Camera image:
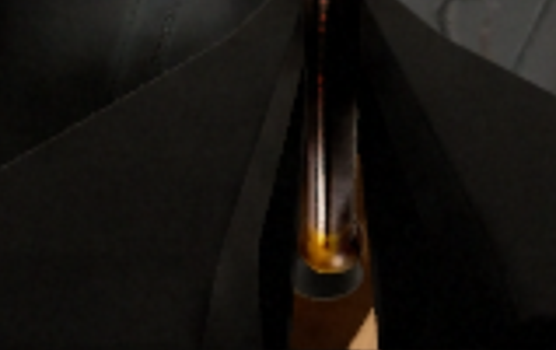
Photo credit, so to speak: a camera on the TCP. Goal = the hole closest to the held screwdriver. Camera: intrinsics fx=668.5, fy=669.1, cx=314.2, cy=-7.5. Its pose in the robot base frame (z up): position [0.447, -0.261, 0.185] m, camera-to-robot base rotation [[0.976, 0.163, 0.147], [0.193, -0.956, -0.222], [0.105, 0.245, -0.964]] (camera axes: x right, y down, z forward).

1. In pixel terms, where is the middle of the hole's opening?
x=323, y=273

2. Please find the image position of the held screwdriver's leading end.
x=331, y=247

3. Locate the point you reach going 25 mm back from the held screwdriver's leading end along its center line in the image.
x=331, y=162

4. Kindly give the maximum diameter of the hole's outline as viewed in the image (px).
71

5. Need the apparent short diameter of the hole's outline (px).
47

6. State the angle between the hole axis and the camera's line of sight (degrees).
53

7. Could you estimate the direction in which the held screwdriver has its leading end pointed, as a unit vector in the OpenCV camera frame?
[0.01, 0.83, 0.55]

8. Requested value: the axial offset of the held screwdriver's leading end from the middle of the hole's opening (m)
0.0048

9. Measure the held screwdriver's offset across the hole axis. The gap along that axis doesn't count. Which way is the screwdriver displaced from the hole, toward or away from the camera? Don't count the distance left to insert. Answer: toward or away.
away

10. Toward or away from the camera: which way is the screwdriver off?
Away from the camera

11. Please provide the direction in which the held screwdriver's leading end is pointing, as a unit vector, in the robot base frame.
[0.23, -0.92, -0.33]

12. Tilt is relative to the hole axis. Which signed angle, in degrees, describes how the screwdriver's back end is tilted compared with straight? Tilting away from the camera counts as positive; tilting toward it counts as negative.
-19°

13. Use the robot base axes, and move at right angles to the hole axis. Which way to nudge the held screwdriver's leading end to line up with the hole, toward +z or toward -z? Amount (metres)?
0.0015 m +z

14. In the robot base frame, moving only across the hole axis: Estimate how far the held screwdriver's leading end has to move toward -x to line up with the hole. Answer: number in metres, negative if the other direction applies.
0.0017

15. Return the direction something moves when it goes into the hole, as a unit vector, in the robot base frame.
[0.21, -0.98, 0.00]
